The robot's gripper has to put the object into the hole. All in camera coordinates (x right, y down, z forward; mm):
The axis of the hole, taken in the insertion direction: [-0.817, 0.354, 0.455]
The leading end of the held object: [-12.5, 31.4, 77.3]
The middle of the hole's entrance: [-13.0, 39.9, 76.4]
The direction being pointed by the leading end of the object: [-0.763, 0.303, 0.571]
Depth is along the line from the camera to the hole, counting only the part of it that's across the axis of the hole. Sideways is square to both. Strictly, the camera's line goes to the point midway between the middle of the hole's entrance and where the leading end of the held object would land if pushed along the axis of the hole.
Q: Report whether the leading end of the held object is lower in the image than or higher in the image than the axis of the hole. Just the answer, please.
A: higher
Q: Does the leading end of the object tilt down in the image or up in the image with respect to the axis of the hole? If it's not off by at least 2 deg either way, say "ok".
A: up
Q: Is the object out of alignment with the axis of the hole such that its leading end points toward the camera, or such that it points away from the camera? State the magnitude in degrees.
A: away, 6 deg
